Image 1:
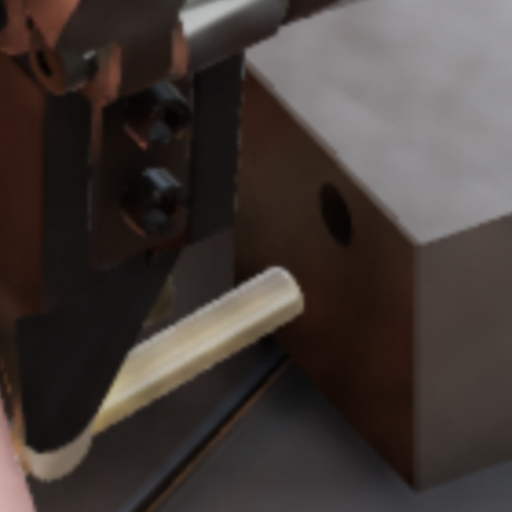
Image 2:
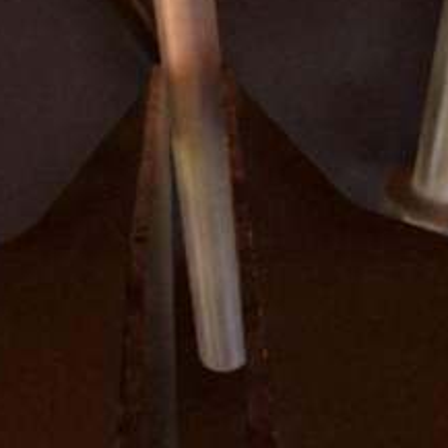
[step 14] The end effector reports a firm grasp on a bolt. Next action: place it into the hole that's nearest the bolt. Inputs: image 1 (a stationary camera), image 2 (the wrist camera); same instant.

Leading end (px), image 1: (289, 288)
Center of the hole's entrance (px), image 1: (336, 214)
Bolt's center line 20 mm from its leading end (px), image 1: (111, 392)
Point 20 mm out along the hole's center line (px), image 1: (144, 280)
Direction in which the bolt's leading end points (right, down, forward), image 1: [0.80, -0.47, 0.38]
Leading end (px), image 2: (225, 355)
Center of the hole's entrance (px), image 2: (273, 426)
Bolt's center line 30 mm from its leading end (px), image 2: (192, 73)
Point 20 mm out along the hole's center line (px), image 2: (290, 272)
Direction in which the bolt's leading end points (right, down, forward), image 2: [0.12, 0.92, 0.37]
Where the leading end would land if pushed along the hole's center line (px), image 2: (221, 409)
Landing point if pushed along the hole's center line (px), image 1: (360, 264)
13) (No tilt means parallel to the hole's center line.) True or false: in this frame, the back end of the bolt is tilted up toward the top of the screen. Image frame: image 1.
False
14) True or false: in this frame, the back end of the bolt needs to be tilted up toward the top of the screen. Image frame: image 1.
True
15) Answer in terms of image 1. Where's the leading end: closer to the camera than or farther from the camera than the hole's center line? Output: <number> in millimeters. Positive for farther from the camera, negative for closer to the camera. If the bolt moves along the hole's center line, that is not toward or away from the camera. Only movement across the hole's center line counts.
-1.8
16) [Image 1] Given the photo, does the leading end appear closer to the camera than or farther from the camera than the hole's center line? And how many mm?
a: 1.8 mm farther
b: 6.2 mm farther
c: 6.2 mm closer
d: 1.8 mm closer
d
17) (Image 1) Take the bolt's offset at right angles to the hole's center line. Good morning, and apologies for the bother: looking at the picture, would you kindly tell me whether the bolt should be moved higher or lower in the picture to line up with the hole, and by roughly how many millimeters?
Higher, by 5.1 mm
